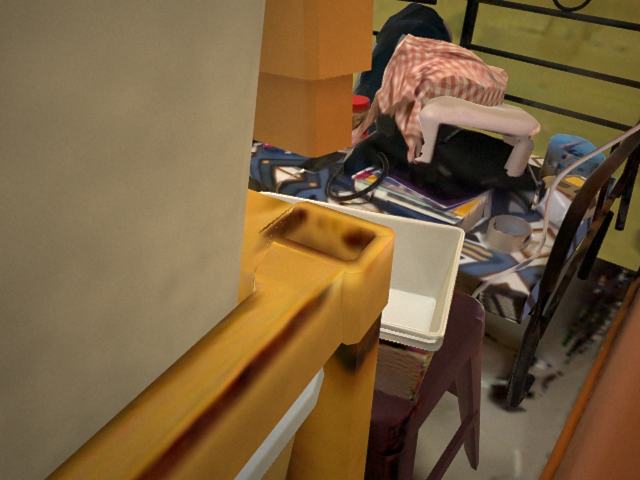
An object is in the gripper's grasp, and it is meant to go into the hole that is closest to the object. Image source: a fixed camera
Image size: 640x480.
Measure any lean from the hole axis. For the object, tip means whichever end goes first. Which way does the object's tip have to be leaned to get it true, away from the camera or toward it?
Away
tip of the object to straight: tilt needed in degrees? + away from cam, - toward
+7°
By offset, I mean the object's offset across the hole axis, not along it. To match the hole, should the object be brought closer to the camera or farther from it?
Closer
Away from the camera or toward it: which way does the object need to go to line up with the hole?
toward
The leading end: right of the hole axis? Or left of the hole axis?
left
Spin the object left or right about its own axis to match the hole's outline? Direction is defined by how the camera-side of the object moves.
right
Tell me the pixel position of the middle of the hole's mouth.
(326, 233)
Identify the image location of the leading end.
(301, 141)
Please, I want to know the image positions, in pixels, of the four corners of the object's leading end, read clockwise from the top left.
(249, 138), (292, 127), (355, 145), (312, 158)
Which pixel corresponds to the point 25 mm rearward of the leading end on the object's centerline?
(298, 44)
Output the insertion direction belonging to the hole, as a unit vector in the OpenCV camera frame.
[0.00, 0.82, 0.58]
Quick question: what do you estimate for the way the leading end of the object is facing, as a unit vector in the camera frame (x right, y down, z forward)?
[0.01, 0.88, 0.47]
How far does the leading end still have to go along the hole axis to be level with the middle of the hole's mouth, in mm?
28.3 mm
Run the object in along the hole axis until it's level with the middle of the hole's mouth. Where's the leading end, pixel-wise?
(303, 226)
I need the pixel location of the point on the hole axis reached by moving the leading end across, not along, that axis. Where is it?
(327, 147)
